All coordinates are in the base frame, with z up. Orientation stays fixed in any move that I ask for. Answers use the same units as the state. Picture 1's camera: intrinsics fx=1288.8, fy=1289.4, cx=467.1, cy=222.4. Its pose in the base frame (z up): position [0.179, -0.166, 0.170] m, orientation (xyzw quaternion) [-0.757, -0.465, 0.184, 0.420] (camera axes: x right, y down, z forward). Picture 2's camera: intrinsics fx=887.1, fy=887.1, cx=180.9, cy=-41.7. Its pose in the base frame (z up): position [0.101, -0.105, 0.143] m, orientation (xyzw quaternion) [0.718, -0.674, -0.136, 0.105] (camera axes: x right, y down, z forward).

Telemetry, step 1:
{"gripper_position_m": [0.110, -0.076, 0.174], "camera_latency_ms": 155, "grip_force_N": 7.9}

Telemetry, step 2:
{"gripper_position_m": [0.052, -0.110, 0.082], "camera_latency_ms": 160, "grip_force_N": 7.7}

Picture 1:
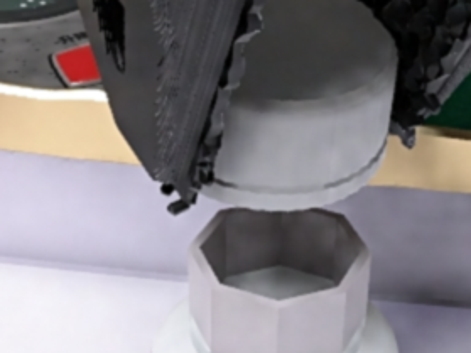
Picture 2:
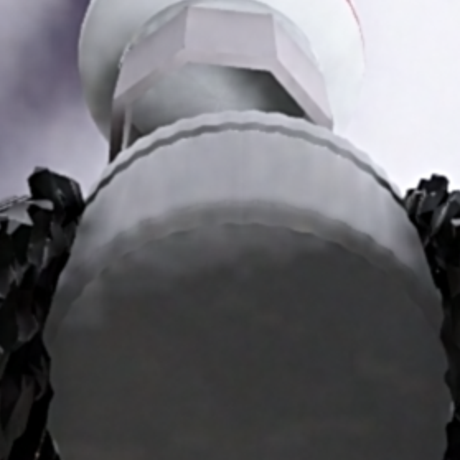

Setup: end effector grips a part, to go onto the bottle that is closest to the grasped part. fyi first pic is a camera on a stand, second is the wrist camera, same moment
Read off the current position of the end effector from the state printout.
[0.052, -0.110, 0.082]
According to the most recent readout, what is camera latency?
160 ms
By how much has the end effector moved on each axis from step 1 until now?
[-0.058, -0.034, -0.092]
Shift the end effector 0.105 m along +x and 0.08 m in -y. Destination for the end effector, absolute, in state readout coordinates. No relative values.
[0.157, -0.190, 0.082]
